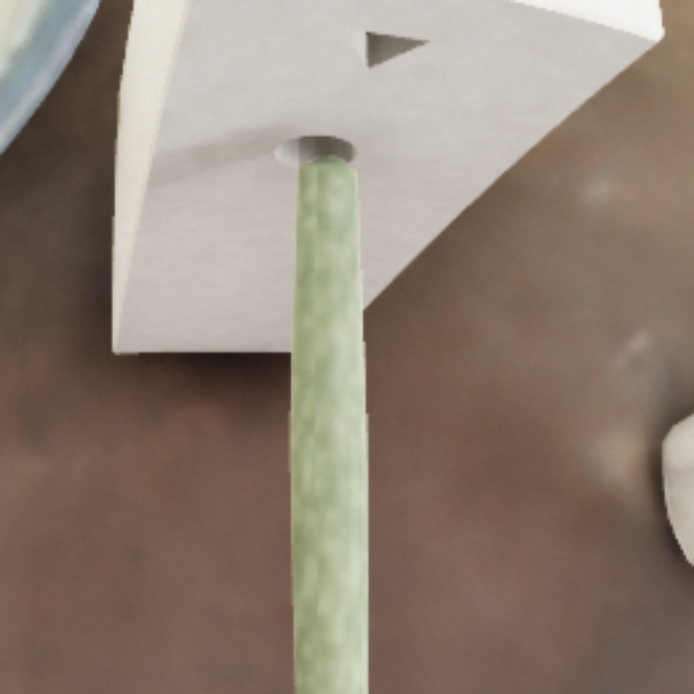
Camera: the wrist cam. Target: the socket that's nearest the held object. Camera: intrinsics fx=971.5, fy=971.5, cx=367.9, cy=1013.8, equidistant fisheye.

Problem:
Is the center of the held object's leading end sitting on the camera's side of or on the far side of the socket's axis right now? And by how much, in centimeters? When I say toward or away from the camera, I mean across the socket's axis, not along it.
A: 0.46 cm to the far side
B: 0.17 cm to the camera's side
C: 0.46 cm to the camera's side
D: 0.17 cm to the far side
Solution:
C

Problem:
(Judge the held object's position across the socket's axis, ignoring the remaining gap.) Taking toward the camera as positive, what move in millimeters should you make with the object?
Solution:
-4.6 mm

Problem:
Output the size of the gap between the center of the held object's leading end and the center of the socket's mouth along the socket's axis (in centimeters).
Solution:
0.31

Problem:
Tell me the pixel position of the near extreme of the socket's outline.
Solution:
[315, 135]

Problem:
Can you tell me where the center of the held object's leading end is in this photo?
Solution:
[326, 159]

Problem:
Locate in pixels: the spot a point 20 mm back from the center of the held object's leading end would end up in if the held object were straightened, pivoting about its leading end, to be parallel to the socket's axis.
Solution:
[331, 418]

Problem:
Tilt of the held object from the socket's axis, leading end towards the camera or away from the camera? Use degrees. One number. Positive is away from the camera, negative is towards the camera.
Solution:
-9

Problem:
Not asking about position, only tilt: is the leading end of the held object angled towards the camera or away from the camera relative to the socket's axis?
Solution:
Towards

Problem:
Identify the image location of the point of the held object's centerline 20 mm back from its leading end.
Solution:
[328, 425]

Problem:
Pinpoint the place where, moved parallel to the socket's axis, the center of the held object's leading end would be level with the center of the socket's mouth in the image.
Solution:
[326, 124]

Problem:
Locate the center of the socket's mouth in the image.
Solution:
[315, 153]
